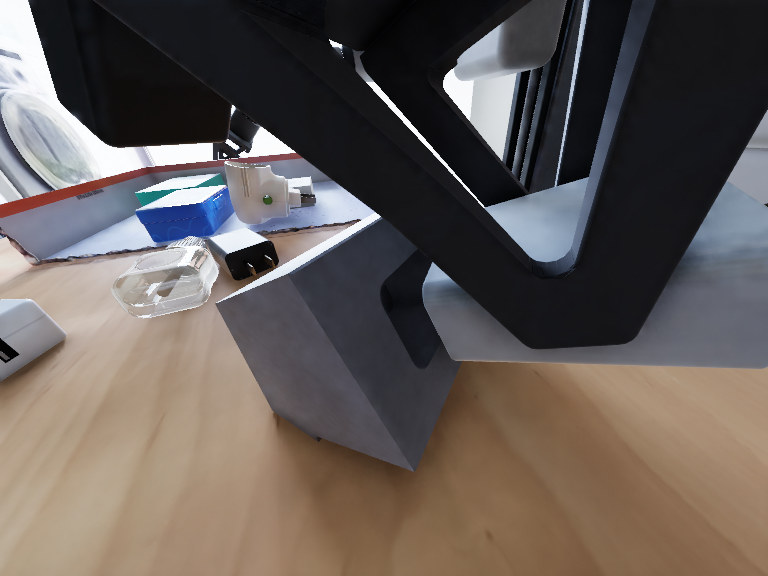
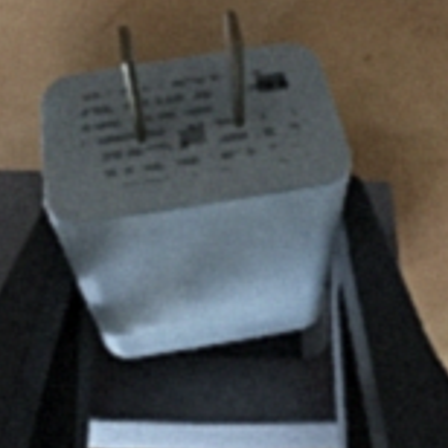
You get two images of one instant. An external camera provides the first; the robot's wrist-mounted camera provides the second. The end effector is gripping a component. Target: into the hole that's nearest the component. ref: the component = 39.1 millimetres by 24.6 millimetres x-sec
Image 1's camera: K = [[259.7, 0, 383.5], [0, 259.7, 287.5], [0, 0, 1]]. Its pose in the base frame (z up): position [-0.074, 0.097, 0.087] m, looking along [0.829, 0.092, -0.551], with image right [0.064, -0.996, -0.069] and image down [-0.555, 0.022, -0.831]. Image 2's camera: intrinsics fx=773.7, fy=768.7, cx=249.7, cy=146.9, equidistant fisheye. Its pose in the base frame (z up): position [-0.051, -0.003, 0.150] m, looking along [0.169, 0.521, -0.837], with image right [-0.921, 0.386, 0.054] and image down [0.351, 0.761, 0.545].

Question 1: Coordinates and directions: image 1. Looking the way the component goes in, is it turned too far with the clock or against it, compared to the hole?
Against it

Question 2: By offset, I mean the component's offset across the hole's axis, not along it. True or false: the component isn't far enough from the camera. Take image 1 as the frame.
False

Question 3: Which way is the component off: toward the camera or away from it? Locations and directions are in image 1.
Away from the camera, 2.9 mm.

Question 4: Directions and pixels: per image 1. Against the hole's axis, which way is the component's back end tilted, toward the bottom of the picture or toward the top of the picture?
Down

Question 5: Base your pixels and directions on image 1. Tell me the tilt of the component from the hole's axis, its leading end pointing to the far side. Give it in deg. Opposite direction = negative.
-7
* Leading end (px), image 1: (452, 282)
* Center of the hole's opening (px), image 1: (431, 292)
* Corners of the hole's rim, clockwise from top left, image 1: (374, 290), (439, 227), (467, 293), (421, 377)
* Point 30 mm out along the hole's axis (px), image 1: (554, 270)
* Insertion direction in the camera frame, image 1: [-0.74, 0.17, 0.66]
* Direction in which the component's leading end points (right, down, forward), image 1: [-0.82, 0.13, 0.56]
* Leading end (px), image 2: (206, 284)
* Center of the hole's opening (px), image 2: (222, 292)
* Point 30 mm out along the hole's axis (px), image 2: (234, 228)
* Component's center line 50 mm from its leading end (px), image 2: (188, 115)
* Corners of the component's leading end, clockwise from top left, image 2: (94, 242), (296, 210), (326, 325), (107, 362)
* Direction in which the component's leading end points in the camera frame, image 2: [0.00, 0.58, 0.81]
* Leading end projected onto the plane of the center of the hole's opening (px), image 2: (205, 293)
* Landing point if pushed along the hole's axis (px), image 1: (435, 285)

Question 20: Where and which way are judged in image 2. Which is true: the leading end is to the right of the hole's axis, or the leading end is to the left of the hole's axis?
Left

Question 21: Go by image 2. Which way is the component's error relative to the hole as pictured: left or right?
Left

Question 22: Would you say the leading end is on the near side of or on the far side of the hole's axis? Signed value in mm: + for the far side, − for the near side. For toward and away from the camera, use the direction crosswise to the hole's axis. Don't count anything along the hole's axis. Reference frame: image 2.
-0.7
